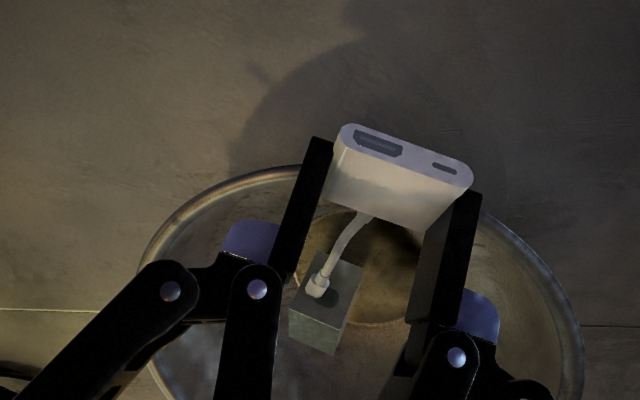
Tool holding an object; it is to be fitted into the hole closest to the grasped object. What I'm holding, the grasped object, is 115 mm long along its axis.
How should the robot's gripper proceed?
Tilt the object's tail end 11 deg to the left and 3 deg further from the camera, pivoting on its leading end. Move the object 6.9 mm to the right. Then slide it straight in.

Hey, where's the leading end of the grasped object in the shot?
(310, 295)

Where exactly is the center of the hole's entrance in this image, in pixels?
(325, 296)

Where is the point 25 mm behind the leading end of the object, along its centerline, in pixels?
(323, 276)

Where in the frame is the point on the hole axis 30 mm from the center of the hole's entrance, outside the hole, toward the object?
(330, 267)

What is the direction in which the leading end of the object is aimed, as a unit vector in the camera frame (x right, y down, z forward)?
[-0.23, 0.49, 0.84]

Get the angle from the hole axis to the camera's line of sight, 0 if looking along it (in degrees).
23

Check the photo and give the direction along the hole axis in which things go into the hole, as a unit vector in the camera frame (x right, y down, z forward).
[-0.05, 0.57, 0.82]

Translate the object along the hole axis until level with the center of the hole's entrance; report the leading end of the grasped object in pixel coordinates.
(310, 296)

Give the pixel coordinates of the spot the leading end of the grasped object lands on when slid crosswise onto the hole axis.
(325, 294)

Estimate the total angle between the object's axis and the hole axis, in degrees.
11
